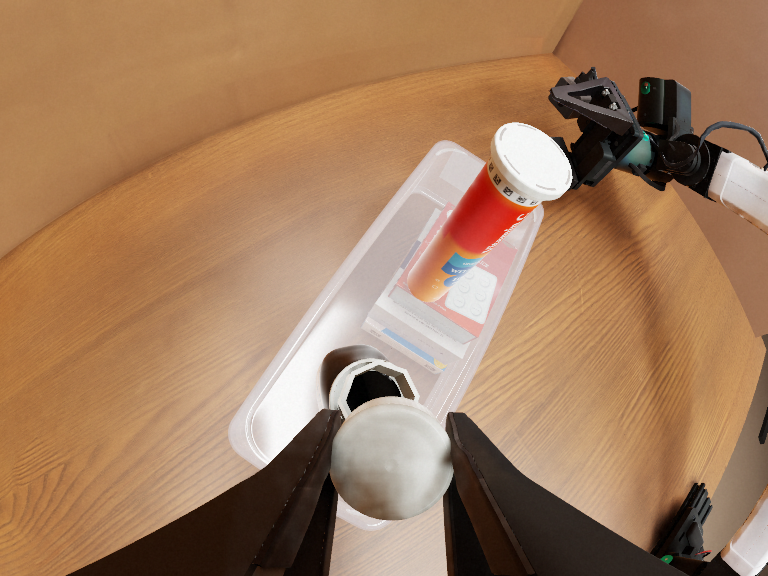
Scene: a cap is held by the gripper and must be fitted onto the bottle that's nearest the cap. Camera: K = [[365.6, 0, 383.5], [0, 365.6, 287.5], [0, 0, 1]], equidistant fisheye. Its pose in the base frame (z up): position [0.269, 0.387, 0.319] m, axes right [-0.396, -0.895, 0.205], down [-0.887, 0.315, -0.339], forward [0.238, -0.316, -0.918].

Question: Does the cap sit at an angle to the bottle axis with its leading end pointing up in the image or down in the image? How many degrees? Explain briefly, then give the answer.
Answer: Leading end at [391, 450]
10 mm back along its center line: [391, 459]
If it were straight, that would be at [400, 454]
The difference has a component of 5.6 px down in the image
At about 4.0 px/mm, that's 5.6 / 4.0 = 1.4 mm
Its tail end leans asin(1.4 / 10) = 8° that way, so its leading end points up in the image
Answer: 8° up
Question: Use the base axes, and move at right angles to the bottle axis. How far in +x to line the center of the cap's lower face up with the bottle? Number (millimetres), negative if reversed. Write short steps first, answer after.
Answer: Move right ≈ -0.2 mm, along [-0.41, -0.91, 0.00]
Move down in the image ≈ -14.8 mm, along [-0.91, 0.41, 0.00]
x: -0.2 × -0.41 + -14.8 × -0.91 = 13.6 mm
Answer: +13.6
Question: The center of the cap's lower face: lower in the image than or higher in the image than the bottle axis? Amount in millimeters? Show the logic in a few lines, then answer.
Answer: Leading end at [391, 450], bottle at [381, 399]
Gap along the axis ≈ 13.1 mm
Pushed straight on, it lands at [381, 446]
Its miss has a component of 47.8 px down in the image
Scale that way ≈ 3.23 px/mm
Offset = 47.8 / 3.23 = 14.8 mm
Answer: 14.8 mm lower
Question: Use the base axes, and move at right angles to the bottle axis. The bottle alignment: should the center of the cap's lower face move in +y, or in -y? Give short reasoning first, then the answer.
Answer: Move right ≈ -0.2 mm, along [-0.41, -0.91, 0.00]
Move down in the image ≈ -14.8 mm, along [-0.91, 0.41, 0.00]
y: -0.2 × -0.91 + -14.8 × 0.41 = -5.9 mm
Answer: -y
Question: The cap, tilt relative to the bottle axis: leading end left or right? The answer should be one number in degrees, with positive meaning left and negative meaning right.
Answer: -13
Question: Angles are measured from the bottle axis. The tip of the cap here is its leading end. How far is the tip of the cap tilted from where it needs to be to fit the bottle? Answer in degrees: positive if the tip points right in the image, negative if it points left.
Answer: +13°
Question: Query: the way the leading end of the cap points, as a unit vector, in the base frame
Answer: [0.04, -0.26, -0.96]
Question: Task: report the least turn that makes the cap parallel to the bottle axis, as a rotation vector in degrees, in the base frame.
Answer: [15, 2, 0]
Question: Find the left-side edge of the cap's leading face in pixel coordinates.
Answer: [336, 447]
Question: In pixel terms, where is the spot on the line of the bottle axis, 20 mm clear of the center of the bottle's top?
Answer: [396, 395]
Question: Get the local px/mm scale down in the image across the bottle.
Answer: 3.2
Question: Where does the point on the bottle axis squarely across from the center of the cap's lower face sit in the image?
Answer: [390, 396]
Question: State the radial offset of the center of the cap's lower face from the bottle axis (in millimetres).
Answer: 14.8
